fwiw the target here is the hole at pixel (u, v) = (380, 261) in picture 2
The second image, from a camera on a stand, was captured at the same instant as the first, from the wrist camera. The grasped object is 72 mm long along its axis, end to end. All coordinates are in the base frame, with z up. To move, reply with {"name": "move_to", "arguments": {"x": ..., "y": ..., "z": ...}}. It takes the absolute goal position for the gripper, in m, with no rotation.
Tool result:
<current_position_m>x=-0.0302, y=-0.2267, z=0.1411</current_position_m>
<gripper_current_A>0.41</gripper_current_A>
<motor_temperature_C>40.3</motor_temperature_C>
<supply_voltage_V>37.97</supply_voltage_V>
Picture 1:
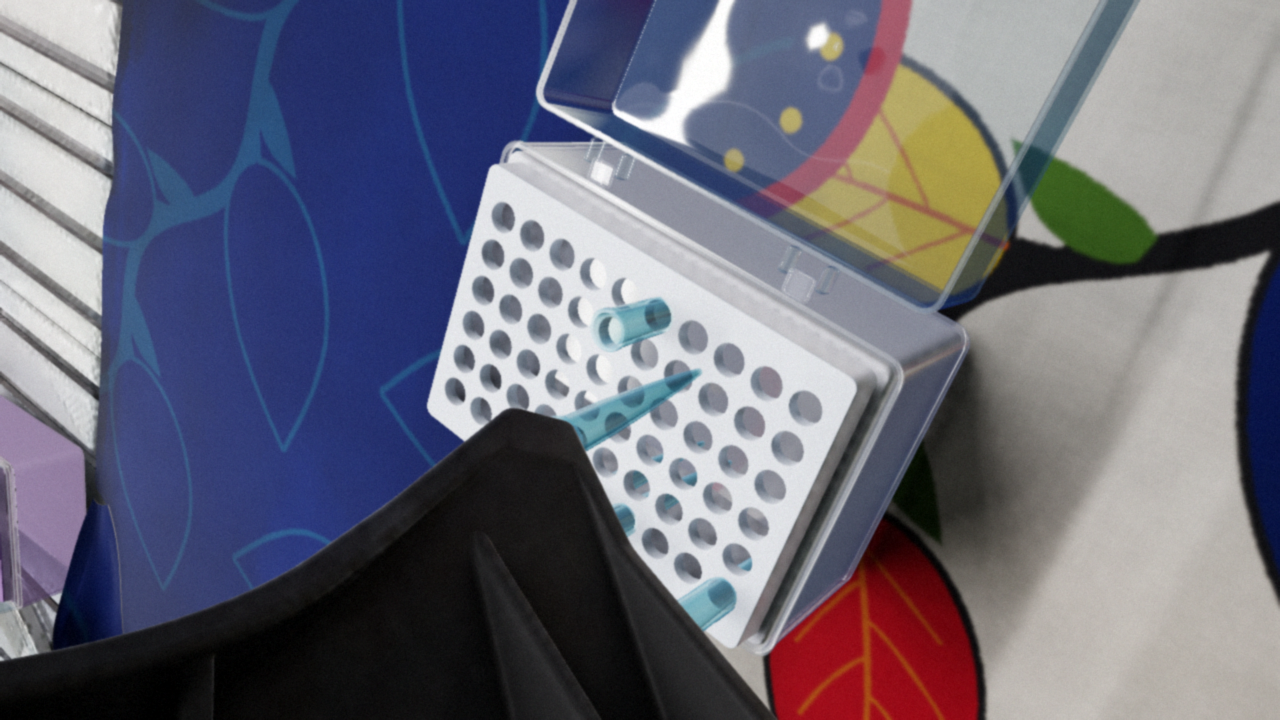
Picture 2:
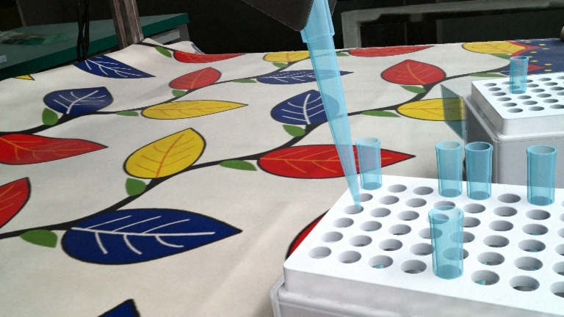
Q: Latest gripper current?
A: 0.41 A

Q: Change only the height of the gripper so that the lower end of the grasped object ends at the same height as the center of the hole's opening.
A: {"name": "move_to", "arguments": {"x": -0.0302, "y": -0.2267, "z": 0.1208}}
